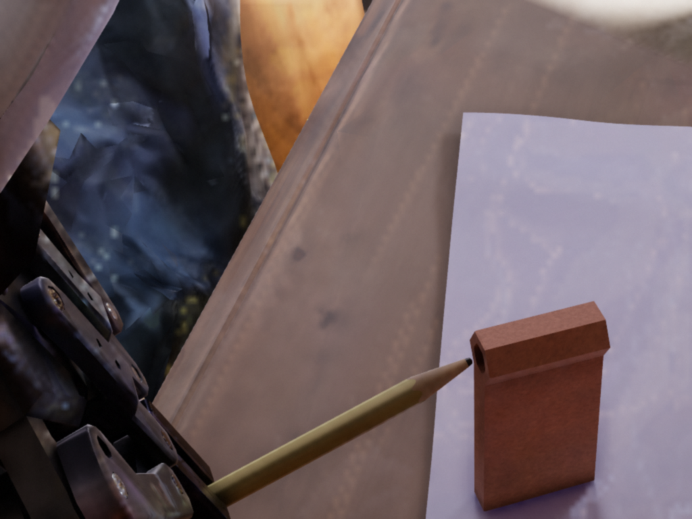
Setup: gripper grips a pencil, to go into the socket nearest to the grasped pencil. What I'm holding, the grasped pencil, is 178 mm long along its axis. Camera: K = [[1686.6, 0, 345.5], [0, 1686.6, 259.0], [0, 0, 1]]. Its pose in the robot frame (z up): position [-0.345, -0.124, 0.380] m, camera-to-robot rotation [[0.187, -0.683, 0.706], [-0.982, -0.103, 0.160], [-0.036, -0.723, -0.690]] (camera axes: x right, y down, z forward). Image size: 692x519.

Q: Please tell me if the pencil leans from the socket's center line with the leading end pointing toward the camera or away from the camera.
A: Toward

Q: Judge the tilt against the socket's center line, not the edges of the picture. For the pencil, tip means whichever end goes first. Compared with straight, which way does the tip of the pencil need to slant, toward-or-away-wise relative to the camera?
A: Away from the camera

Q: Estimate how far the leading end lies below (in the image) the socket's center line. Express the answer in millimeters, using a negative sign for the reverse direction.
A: -0.2

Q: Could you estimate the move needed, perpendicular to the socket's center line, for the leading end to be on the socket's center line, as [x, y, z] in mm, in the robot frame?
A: [-0.5, -0.3, 0.3]

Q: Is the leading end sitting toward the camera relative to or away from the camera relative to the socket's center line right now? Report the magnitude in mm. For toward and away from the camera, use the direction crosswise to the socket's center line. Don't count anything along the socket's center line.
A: Away, 0.6 mm

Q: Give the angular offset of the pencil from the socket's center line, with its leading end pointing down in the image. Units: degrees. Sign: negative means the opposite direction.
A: -14

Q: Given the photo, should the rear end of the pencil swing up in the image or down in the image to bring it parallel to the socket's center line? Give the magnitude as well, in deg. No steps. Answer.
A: Up, 14°
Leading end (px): [472, 359]
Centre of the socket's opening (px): [479, 358]
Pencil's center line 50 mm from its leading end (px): [302, 451]
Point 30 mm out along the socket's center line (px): [369, 386]
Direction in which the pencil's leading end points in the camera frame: [0.88, -0.47, 0.01]
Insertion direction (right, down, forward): [0.96, -0.23, 0.19]
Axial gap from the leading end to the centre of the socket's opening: 1.8 mm
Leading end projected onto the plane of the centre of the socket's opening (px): [478, 358]
